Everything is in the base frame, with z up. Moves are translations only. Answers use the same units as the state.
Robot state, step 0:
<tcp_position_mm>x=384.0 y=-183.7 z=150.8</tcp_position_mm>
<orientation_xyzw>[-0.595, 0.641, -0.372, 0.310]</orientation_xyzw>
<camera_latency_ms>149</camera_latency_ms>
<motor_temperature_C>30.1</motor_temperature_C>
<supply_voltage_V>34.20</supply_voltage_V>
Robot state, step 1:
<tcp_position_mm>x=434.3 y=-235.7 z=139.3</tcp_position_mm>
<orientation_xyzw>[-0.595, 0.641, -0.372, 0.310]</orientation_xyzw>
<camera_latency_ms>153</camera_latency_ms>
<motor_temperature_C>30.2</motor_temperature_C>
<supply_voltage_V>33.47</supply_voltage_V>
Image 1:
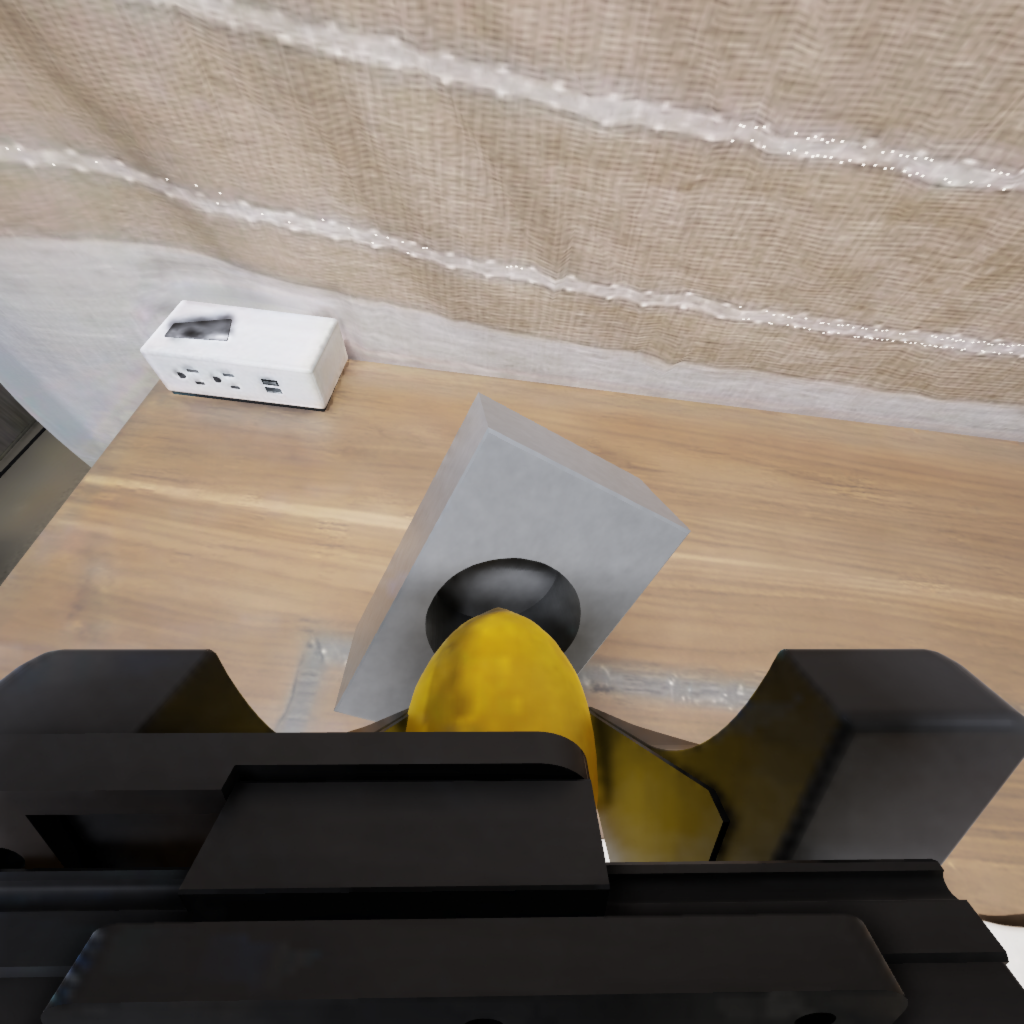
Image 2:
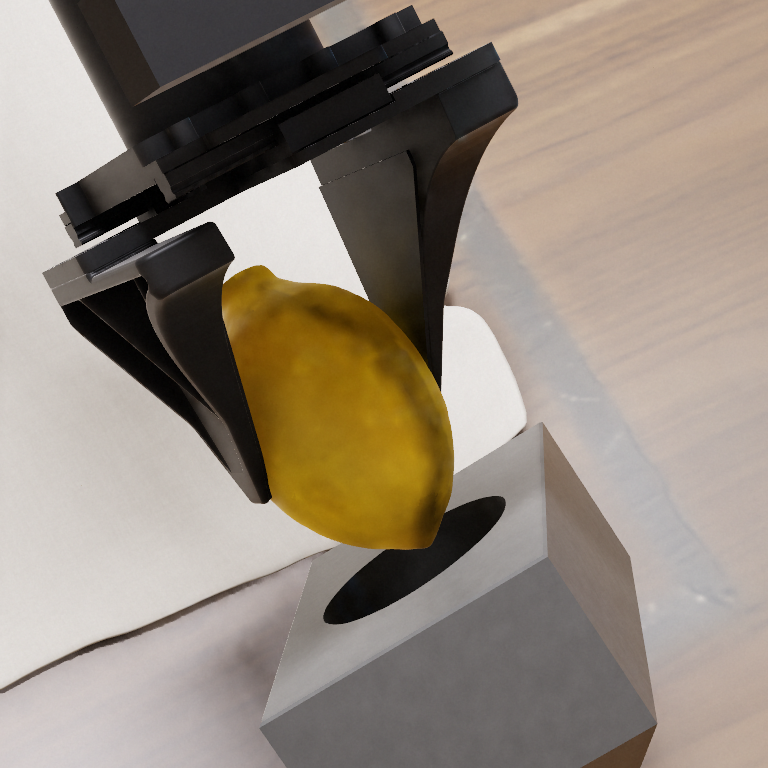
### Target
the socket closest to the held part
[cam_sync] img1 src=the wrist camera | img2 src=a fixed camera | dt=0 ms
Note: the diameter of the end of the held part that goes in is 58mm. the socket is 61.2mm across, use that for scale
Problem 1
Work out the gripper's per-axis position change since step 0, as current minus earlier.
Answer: x=50.3 y=-52.0 z=-11.5
